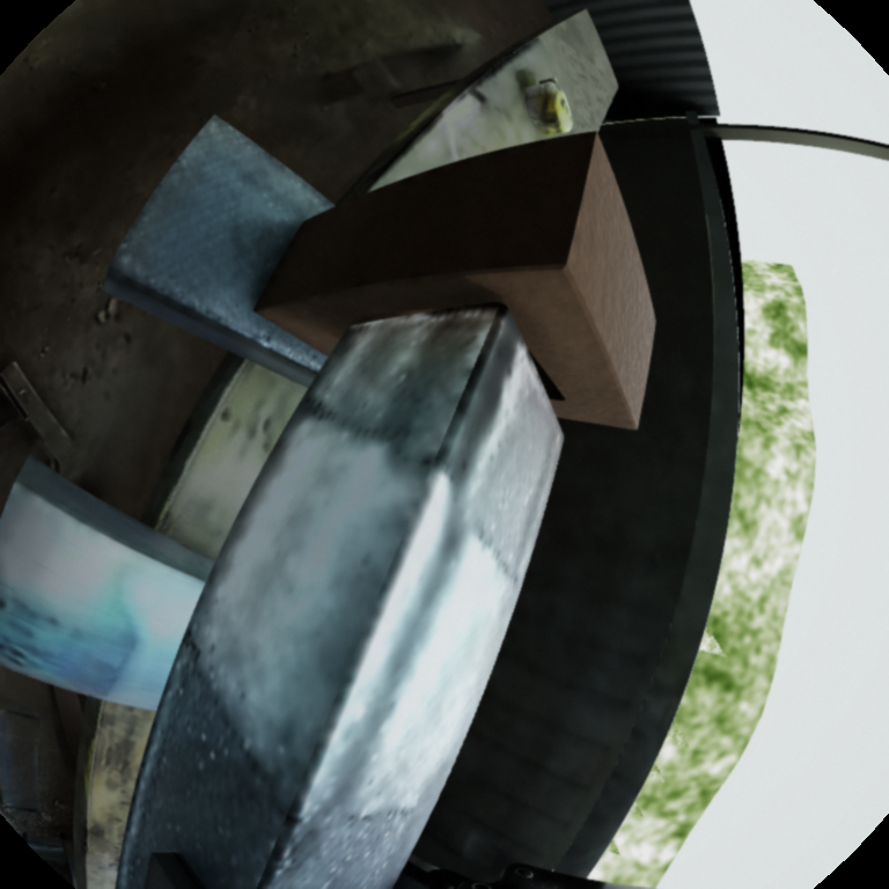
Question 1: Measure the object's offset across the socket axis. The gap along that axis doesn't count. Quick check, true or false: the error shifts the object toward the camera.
True
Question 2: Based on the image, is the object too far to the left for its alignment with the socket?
No
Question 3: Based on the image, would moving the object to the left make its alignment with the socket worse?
No
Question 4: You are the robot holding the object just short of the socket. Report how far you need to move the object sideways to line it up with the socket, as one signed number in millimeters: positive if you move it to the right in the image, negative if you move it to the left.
-1 mm
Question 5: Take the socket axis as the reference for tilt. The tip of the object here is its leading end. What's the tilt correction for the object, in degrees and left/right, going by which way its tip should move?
4° left
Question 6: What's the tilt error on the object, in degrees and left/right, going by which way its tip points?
4° right
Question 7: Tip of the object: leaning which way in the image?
Right
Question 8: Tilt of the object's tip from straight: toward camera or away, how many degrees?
Away, 16°
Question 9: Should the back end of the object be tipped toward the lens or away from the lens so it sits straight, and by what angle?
Away from the lens, 16°
